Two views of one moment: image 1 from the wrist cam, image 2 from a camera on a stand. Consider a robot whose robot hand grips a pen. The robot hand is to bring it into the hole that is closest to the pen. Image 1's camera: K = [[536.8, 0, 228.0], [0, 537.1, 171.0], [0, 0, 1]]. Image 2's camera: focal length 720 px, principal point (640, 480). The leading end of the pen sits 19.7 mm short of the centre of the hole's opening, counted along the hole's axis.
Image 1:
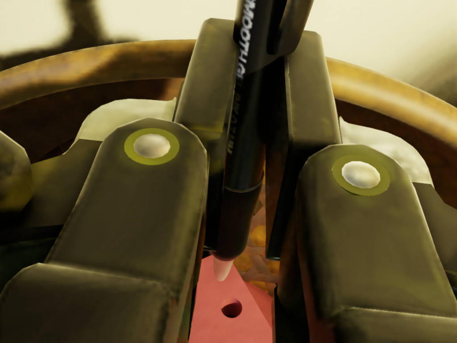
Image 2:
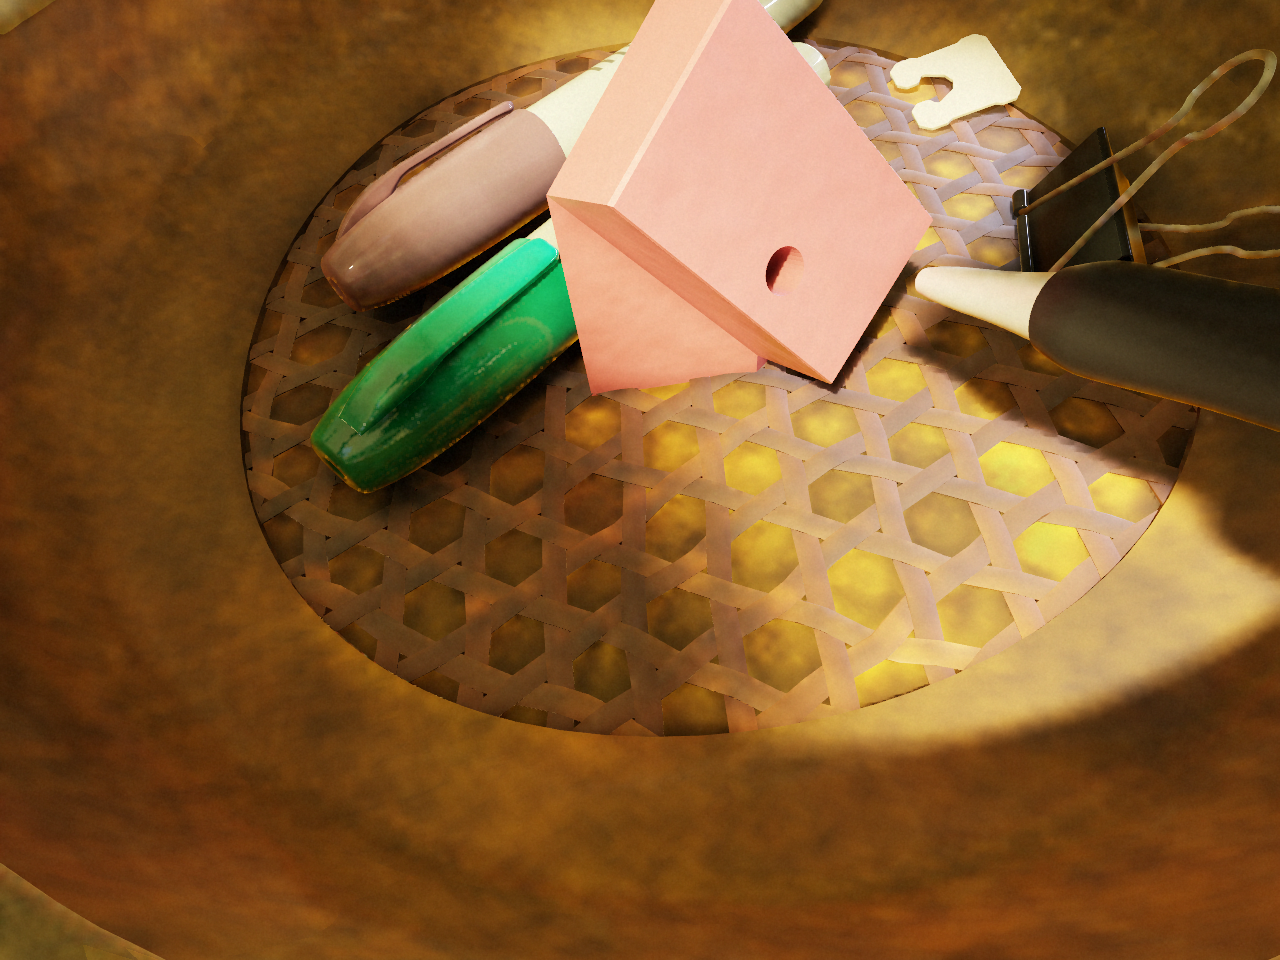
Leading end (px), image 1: (220, 277)
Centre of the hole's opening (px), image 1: (231, 307)
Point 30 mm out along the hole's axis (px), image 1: (238, 262)
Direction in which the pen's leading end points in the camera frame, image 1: [-0.09, 0.61, 0.79]
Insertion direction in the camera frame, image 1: [-0.06, 0.61, 0.79]
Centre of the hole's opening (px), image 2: (785, 271)
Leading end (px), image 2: (922, 280)
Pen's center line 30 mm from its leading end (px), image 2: (1196, 341)
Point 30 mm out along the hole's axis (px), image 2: (969, 313)
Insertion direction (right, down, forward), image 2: [-0.48, -0.38, 0.79]
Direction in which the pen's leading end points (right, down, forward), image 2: [-0.46, -0.39, 0.80]
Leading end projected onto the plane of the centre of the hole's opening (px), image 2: (810, 258)
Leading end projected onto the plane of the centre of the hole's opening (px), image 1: (217, 305)

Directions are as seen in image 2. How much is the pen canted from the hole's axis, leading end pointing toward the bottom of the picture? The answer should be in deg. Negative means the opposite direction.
-1

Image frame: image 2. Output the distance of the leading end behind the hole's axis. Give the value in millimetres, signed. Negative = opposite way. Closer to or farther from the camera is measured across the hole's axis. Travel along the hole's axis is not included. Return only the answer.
4

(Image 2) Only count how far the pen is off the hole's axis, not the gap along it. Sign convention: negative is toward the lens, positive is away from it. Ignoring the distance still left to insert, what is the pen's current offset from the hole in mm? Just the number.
4

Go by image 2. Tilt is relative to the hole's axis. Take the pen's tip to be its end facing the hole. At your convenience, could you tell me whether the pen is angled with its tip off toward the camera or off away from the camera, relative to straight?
Away

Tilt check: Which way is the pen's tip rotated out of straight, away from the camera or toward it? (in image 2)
The tip is rotated 2° away from the camera.

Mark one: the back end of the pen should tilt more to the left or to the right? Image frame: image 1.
left

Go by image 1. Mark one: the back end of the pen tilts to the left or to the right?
right
